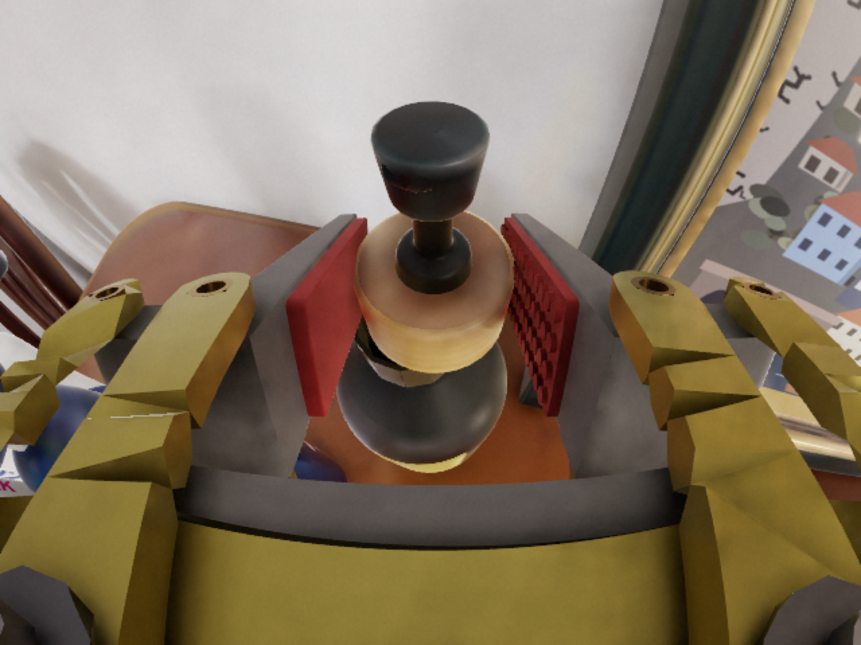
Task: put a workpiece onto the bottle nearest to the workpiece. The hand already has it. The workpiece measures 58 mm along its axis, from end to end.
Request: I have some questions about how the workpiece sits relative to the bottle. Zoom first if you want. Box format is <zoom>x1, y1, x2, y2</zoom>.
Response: <zoom>370, 50, 750, 430</zoom>
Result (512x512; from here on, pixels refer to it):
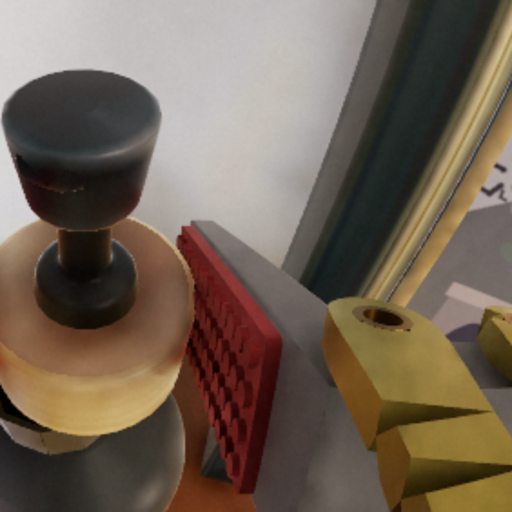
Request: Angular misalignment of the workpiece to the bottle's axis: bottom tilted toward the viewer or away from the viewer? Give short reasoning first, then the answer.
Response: If it were straight, the workpiece would be seen about 25° from end-on
It's seen about 30° from end-on
Its top leans 30 - 25 = 5° away from the viewer, so its bottom points toward the viewer
Answer: Toward
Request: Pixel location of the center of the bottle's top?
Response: [48, 359]
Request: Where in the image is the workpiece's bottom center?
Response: [87, 351]
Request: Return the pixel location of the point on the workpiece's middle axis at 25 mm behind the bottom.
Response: [85, 274]
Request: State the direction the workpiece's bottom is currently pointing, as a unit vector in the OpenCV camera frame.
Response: [0.02, 0.47, 0.88]
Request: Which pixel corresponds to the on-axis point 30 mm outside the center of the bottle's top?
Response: [31, 282]
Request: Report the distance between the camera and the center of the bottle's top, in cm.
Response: 11.2 cm
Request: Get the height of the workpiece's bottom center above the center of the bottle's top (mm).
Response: 3.4
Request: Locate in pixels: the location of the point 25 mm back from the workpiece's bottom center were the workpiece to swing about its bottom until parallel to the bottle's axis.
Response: [83, 285]
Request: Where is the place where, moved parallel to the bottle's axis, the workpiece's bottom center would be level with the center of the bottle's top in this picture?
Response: [88, 358]
